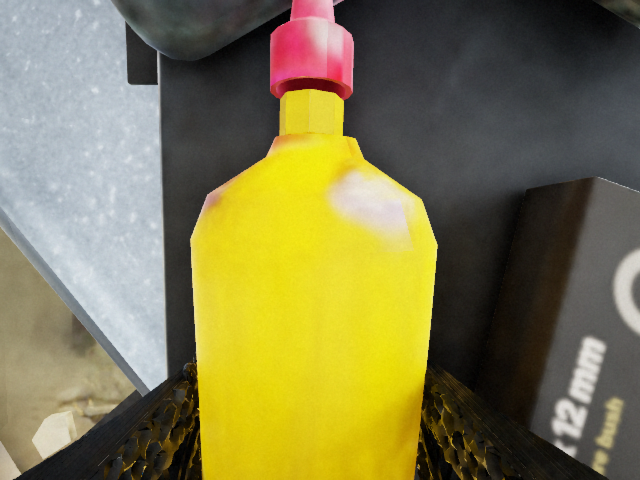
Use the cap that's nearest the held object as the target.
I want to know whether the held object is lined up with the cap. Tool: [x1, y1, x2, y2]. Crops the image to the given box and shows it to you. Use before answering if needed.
[160, 0, 480, 320]
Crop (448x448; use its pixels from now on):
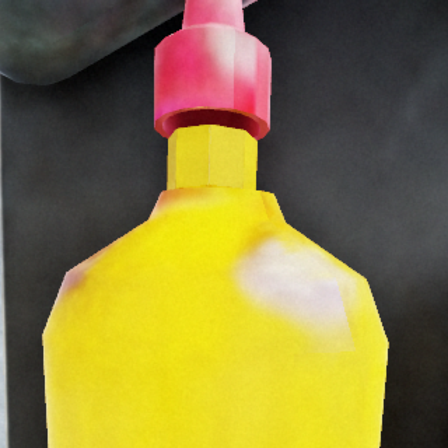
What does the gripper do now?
It's lined up and straight, so push it straight in.
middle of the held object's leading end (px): [212, 140]
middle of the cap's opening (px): [211, 128]
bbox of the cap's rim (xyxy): [162, 108, 260, 144]
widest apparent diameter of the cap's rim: 98 px
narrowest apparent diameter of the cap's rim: 36 px
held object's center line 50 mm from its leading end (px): [205, 420]
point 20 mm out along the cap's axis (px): [207, 246]
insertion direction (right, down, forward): [0.04, -0.99, -0.13]
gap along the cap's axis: 2.2 mm
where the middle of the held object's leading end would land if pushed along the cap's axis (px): [213, 127]
